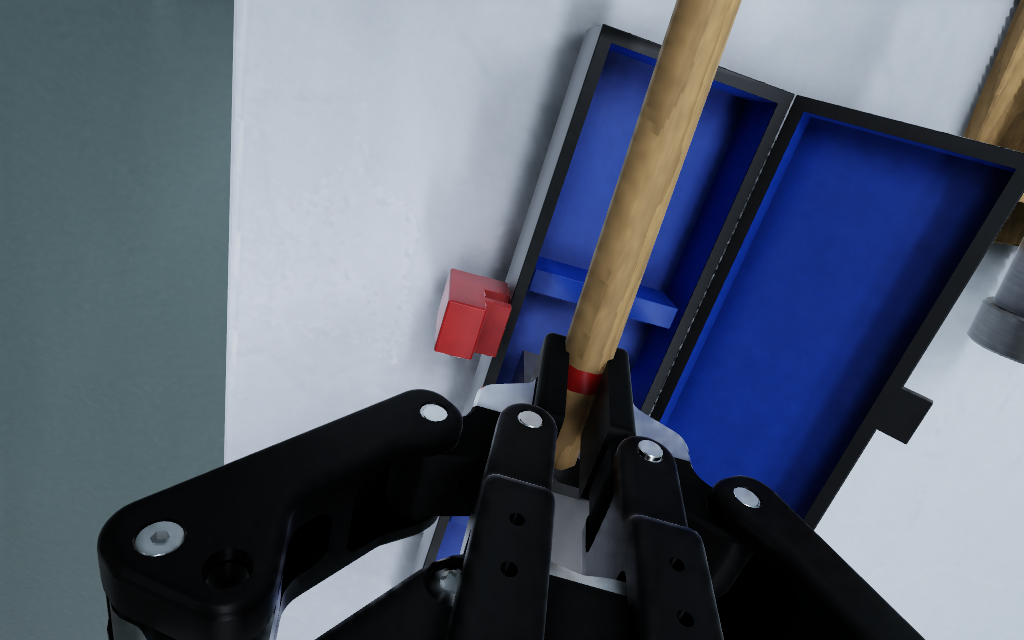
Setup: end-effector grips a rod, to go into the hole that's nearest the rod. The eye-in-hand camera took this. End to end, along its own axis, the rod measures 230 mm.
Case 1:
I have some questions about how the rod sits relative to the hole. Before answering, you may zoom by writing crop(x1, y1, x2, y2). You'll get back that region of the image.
crop(450, 320, 630, 500)
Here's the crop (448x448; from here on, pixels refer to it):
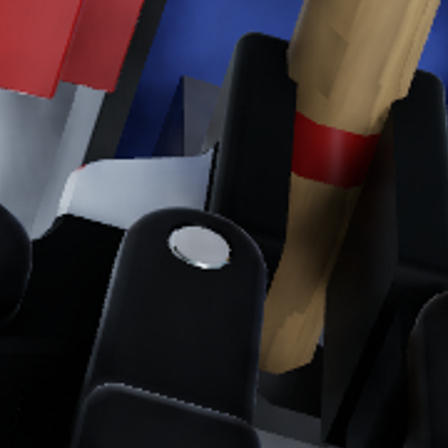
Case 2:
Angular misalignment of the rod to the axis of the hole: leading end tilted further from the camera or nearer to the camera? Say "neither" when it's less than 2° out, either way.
neither
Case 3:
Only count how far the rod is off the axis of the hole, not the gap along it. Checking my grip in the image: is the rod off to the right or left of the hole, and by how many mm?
Left, 5.1 mm
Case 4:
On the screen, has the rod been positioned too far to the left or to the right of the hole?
It has been positioned too far to the left.
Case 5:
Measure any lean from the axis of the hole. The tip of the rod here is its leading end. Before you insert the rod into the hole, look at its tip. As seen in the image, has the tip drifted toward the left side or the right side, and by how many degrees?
The right side, 3.2 degrees
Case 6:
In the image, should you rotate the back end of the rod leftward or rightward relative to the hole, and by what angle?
Rightward, 3.2°
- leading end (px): (253, 342)
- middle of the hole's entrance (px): (293, 370)
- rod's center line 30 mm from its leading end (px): (337, 97)
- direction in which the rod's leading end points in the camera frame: [-0.27, 0.91, 0.32]
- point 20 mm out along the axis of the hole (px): (359, 216)
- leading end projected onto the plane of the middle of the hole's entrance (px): (249, 351)
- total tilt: 3.4°
